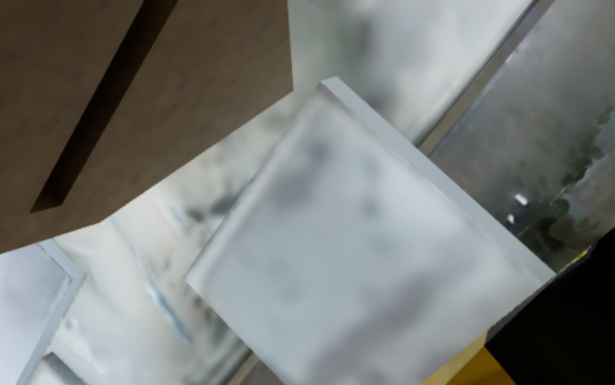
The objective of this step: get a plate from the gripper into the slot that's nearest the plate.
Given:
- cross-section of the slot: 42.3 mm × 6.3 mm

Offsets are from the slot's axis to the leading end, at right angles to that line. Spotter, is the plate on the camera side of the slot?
No

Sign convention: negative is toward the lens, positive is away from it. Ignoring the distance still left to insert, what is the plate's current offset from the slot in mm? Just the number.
7

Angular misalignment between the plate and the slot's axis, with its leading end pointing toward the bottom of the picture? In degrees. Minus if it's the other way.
-1

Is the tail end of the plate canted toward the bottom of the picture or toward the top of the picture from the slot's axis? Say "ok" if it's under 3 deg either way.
ok

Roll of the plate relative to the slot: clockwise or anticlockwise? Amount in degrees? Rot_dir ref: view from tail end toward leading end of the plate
anticlockwise, 10 deg

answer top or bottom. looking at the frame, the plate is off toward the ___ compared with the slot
top

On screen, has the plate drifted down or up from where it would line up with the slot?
Up

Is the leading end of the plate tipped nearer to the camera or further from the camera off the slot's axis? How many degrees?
further, 1 deg

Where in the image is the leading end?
(248, 186)

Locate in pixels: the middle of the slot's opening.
(107, 98)

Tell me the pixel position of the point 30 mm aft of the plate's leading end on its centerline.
(402, 337)

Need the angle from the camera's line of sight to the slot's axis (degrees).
61 deg

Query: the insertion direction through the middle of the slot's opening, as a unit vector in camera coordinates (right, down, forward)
[-0.72, -0.68, 0.13]

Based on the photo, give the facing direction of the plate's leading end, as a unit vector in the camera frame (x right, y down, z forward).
[-0.71, -0.69, 0.14]

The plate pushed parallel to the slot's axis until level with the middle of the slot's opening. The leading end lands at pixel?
(148, 91)
